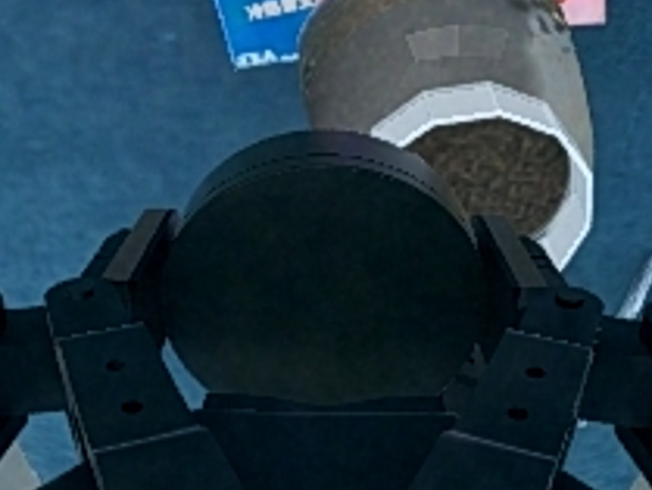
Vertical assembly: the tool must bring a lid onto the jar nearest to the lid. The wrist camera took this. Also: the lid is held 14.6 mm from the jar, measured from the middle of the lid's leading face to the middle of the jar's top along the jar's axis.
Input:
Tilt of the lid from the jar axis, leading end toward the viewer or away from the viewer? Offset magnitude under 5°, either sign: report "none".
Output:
Away

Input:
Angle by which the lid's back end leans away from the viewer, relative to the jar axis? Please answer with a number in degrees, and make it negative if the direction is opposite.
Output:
-8

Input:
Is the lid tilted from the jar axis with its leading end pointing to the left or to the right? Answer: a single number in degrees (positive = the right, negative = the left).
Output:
-2

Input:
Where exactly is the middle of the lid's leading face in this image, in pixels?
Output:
(323, 269)

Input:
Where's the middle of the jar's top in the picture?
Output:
(475, 221)

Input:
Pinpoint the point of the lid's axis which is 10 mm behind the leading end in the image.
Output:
(323, 296)

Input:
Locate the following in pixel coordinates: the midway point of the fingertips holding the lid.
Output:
(324, 254)

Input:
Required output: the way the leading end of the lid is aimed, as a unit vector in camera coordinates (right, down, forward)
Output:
[0.03, -0.40, 0.92]

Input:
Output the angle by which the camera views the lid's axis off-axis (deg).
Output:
33

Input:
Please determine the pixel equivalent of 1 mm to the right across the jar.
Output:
4.2

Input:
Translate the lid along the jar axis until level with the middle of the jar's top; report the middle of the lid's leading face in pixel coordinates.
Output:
(324, 227)

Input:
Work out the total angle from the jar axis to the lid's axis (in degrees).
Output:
9
